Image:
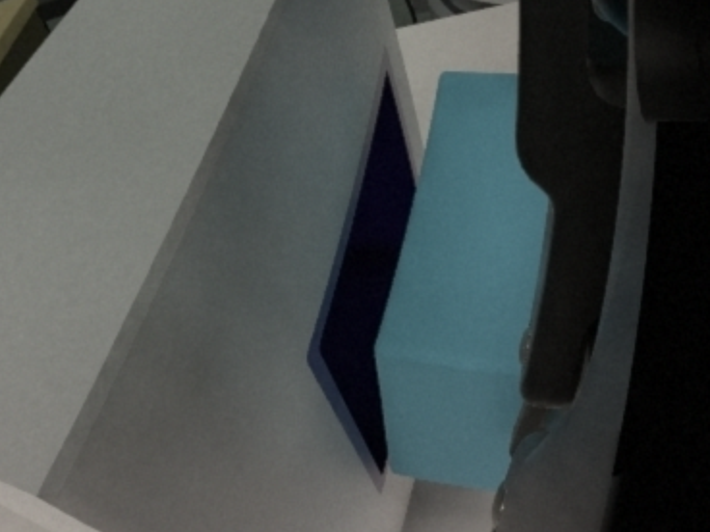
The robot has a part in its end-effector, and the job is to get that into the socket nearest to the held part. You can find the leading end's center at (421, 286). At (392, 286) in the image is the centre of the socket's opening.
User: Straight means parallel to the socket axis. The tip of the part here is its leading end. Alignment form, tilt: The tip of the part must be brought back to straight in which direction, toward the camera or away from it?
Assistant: The tip must be brought back 3° away from the camera.
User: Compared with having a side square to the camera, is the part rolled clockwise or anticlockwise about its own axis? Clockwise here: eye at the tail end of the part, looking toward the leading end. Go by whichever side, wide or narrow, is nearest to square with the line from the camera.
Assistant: Clockwise
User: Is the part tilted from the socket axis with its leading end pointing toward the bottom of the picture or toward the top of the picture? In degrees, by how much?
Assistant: Up, 6°
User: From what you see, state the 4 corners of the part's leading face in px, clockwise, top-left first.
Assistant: (439, 67), (446, 252), (388, 474), (371, 351)
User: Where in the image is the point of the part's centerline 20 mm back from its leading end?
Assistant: (520, 297)
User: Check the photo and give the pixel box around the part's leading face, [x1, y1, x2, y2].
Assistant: [371, 67, 446, 474]
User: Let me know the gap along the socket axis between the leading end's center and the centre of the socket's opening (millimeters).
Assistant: 6 mm
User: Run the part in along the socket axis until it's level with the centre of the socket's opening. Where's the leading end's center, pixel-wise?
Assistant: (391, 285)
